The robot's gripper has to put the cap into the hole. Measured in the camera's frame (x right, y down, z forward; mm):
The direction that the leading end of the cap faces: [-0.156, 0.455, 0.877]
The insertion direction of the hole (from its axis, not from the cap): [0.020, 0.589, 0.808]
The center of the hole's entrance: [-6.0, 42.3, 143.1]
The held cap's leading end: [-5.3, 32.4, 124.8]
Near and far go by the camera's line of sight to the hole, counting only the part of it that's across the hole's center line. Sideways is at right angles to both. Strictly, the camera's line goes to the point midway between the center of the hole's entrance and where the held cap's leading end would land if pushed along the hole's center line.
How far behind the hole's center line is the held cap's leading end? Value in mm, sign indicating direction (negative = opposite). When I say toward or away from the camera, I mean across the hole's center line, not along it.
-3.0
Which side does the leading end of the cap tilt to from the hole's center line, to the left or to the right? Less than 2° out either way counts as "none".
Left
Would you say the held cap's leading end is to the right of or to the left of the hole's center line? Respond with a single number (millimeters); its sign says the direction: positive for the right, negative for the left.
0.7
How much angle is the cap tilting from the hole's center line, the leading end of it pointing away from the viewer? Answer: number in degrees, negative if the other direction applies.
10.3
